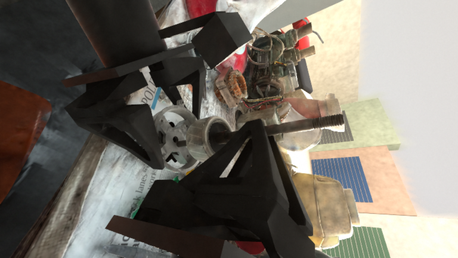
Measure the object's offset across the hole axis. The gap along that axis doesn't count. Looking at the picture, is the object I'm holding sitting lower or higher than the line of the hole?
lower
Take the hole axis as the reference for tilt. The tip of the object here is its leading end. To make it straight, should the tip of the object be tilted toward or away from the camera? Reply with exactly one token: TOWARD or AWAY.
TOWARD
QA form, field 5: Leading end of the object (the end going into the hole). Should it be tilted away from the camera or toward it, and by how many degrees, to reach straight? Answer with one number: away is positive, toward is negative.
-8°
